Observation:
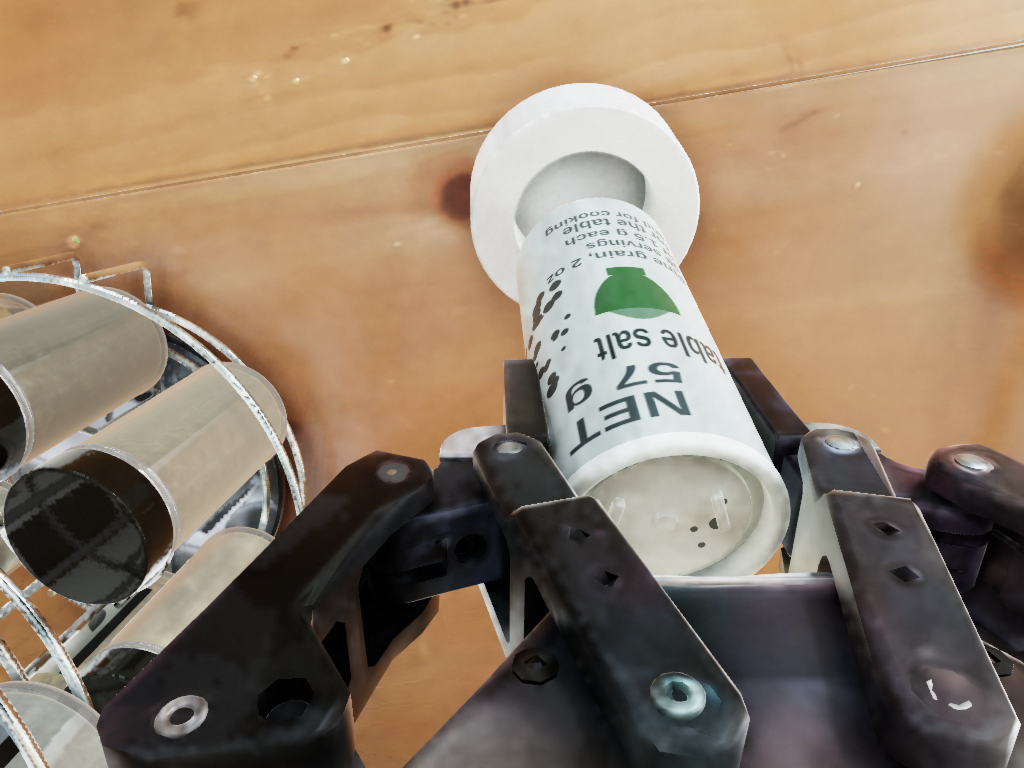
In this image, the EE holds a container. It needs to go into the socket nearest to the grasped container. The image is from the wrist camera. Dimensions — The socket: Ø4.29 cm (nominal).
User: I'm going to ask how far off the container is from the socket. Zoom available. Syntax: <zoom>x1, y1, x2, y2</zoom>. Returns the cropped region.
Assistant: <zoom>340, 30, 900, 590</zoom>
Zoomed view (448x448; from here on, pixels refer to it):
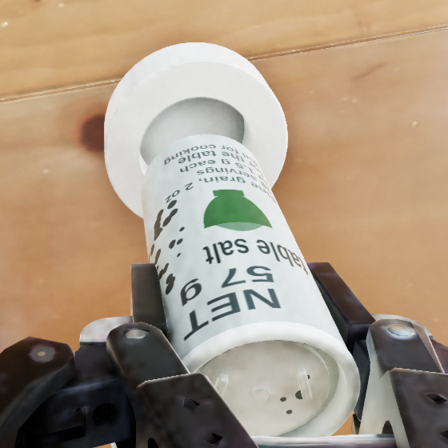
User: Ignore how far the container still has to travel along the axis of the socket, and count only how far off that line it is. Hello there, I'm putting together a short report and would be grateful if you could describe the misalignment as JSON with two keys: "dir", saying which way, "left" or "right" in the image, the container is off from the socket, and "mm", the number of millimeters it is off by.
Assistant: {"dir": "left", "mm": 2}
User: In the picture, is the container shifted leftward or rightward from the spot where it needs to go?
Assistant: It's shifted leftward.
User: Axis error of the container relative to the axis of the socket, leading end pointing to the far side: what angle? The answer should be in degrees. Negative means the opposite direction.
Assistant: 0
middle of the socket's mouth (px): (196, 153)
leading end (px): (201, 190)
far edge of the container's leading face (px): (215, 238)
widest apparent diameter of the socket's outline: 116 px
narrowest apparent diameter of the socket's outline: 104 px
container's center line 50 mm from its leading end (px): (225, 278)
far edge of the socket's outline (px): (210, 201)
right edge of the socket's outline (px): (252, 135)
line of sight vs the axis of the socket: 26 degrees
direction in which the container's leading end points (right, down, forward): [-0.05, -0.60, 0.80]
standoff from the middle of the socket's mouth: 28 mm
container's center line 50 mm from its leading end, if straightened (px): (226, 277)
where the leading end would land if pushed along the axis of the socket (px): (191, 154)
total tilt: 0 degrees
